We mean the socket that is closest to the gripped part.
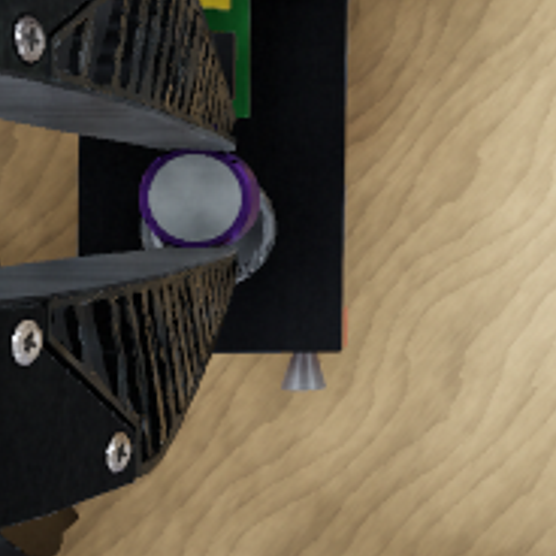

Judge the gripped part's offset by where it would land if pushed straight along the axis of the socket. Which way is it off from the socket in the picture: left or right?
Right
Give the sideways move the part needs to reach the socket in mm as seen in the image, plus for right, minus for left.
-2.3 mm
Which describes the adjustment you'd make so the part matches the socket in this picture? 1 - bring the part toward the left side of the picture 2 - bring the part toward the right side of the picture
1
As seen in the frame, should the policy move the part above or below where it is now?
Below
